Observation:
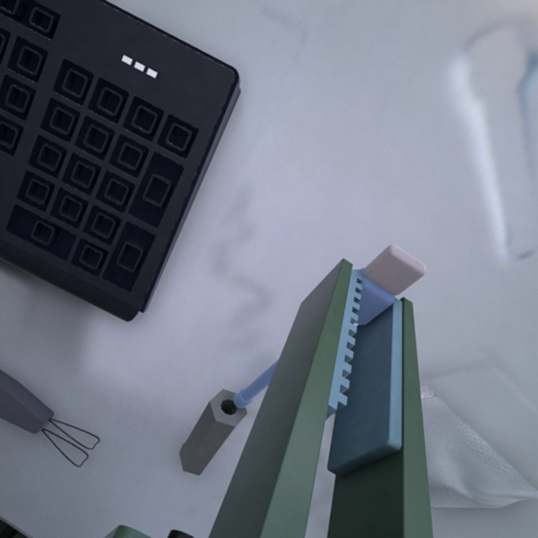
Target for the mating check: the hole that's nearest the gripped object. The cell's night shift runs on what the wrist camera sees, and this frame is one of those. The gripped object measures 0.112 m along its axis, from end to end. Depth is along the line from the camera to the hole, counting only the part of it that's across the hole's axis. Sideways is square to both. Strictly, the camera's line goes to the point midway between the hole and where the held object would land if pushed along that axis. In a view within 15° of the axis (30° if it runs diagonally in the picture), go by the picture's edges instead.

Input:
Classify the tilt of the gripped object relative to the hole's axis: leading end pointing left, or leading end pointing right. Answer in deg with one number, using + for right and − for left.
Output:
-7
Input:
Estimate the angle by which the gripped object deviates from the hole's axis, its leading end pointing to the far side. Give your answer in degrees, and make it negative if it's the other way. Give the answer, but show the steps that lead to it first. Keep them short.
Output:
Leading end at (239, 401)
50 mm back along its center line: (290, 358)
If it were straight, that would be at (282, 339)
The difference has a component of 9.3 px to the near side
At about 1.91 px/mm, that's 9.3 / 1.91 = 4.9 mm
Its back end leans asin(4.9 / 50) = 6° that way, so its leading end points to the far side
Answer: 6
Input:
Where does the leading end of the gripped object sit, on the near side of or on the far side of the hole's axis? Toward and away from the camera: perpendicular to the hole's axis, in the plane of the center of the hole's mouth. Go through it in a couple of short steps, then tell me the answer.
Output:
Leading end at (239, 401), hole at (228, 407)
Gap along the axis ≈ 3.9 mm
Pushed straight in, it lands at (237, 405)
Its miss has a component of 6.3 px to the far side
Scale that way ≈ 1.89 px/mm
Offset = 6.3 / 1.89 = 3.3 mm
Answer: Far side
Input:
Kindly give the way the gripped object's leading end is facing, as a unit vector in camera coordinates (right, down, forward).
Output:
[-0.44, 0.57, 0.69]
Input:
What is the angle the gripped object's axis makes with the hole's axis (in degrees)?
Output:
9
